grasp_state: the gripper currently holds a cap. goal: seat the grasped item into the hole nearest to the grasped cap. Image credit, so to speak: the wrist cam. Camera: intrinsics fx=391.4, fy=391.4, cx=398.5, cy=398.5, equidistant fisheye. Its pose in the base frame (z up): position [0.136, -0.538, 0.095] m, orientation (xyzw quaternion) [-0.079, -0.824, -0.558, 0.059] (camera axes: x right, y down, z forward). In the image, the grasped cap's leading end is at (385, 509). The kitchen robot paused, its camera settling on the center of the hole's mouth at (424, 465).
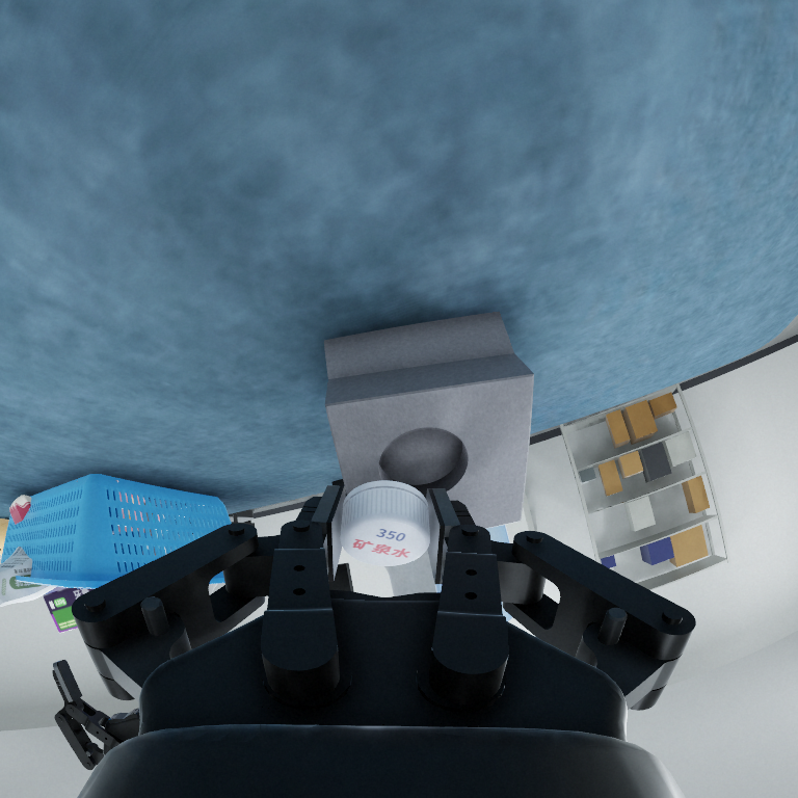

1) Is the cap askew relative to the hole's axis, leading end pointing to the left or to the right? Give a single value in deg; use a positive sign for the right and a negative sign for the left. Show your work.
Leading end at (385, 509)
10 mm back along its center line: (385, 529)
If it were straight, that would be at (387, 527)
The difference has a component of 2.8 px to the left
At about 2.71 px/mm, that's 2.8 / 2.71 = 1.0 mm
Its rear end leans asin(1.0 / 10) = 6° that way, so its leading end points to the right
Final answer: +6
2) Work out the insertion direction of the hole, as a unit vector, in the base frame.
[0.00, 0.64, -0.77]
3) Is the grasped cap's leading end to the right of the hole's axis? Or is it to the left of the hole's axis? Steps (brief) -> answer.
Leading end at (385, 509), hole at (424, 465)
Gap along the axis ≈ 20.4 mm
Pushed straight in, it lands at (382, 476)
Its miss has a component of 43.2 px to the left
Scale that way ≈ 2.35 px/mm
Offset = 43.2 / 2.35 = 18.4 mm
Final answer: Left
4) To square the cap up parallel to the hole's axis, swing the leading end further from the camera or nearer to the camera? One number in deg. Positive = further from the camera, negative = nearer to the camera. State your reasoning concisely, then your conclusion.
Leading end at (385, 509)
10 mm back along its center line: (385, 529)
If it were straight, that would be at (387, 527)
The difference has a component of 1.7 px further from the camera
At about 1.83 px/mm, that's 1.7 / 1.83 = 0.9 mm
Its rear end leans asin(0.9 / 10) = 5° that way, so its leading end points nearer to the camera
Final answer: +5
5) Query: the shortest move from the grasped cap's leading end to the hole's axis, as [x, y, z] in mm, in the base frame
[-18.4, -0.9, -0.8]
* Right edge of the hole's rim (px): (468, 457)
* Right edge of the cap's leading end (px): (428, 505)
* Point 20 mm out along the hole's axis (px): (431, 497)
